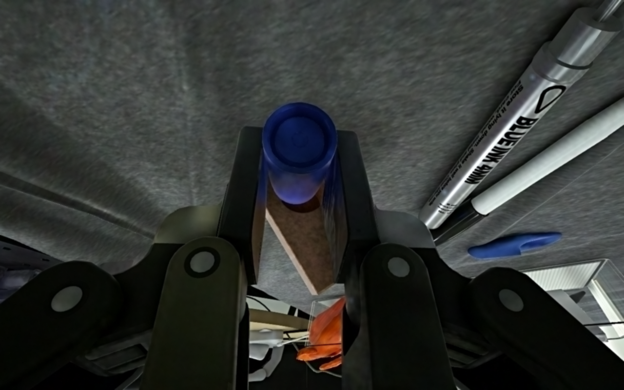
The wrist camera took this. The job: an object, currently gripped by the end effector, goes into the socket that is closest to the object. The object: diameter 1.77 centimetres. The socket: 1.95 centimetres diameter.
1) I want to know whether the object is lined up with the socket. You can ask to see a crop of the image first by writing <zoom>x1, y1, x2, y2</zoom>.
<zoom>200, 20, 420, 240</zoom>
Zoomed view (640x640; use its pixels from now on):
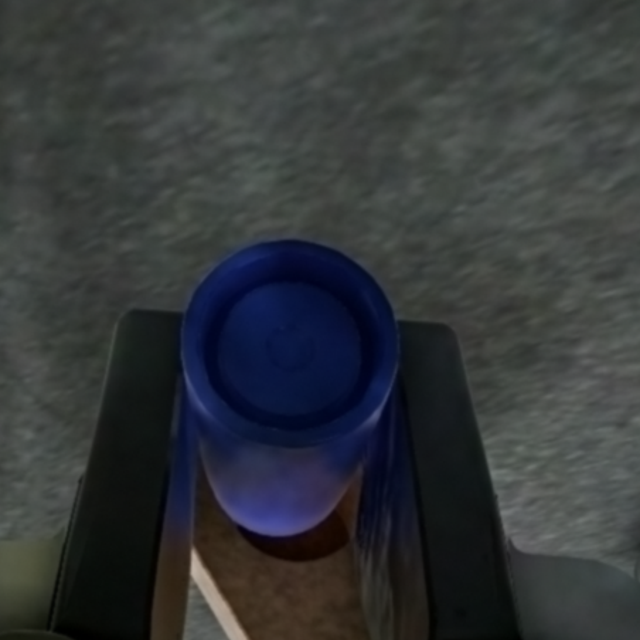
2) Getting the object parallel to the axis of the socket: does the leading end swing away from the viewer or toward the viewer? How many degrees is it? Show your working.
Leading end at x=278, y=469
30 mm back along its center line: x=285, y=401
If it were straight, that would be at x=283, y=356
The difference has a component of 42.8 px toward the viewer
At about 9.73 px/mm, that's 42.8 / 9.73 = 4.4 mm
Its tail end leans asin(4.4 / 30) = 8° that way, so its leading end points away from the viewer
=> Toward, 8°
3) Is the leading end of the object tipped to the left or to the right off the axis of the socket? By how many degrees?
Left, 1°
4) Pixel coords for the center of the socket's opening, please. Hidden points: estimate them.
x=298, y=491
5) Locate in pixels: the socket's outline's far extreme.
x=303, y=425
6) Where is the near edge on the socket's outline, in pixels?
x=292, y=561
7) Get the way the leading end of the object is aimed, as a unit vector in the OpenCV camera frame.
[-0.07, 0.16, 0.98]
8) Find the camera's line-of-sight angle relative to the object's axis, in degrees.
12°
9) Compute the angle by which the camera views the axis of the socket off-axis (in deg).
19°
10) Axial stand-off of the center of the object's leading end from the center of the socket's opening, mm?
8.3 mm
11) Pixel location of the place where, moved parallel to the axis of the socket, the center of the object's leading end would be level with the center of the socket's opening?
x=277, y=491
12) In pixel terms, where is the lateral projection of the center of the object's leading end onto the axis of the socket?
x=300, y=470
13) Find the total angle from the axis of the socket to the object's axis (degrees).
8°
